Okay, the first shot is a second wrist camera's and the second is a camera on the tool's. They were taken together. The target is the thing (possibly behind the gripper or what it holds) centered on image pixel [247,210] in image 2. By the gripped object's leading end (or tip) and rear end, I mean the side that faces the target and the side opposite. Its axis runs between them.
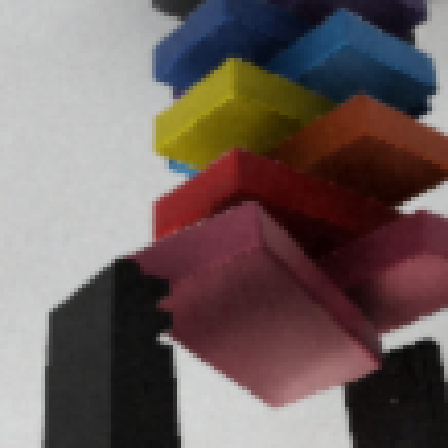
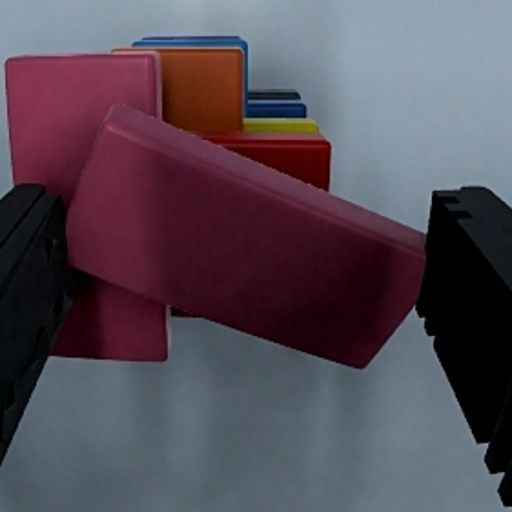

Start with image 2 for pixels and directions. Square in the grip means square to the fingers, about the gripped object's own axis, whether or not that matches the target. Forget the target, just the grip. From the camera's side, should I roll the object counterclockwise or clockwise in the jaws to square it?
counterclockwise

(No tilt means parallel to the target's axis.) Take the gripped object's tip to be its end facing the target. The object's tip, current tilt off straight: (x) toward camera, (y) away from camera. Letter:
x

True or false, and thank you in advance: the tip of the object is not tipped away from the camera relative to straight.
True

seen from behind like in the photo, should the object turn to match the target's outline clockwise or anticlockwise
anticlockwise
